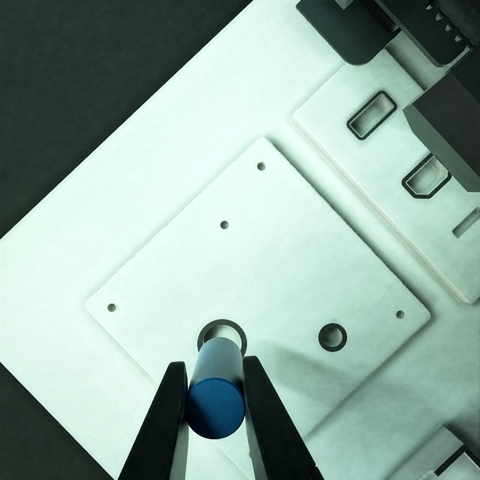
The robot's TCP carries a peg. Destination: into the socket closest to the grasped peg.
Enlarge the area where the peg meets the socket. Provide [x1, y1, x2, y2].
[130, 270, 310, 450]
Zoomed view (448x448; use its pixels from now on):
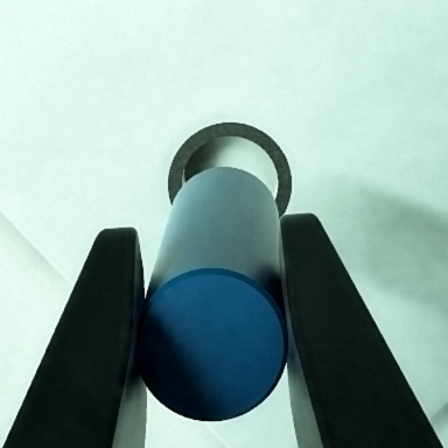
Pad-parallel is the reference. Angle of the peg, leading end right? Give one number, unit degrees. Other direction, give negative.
+2
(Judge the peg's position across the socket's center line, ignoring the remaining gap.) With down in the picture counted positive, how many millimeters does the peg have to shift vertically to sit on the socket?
4.1 mm
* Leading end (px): (224, 220)
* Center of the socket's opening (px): (229, 184)
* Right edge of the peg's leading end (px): (279, 220)
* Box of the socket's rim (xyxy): [181, 136, 277, 231]
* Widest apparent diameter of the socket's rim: 97 px
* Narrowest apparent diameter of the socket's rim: 95 px
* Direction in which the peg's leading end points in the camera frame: [-0.02, -0.01, 1.00]
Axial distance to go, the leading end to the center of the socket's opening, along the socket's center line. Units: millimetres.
Hard to tell from nearly end-on: probably 36 to 58 mm. A look from the side would settle it.
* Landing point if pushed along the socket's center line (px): (230, 160)
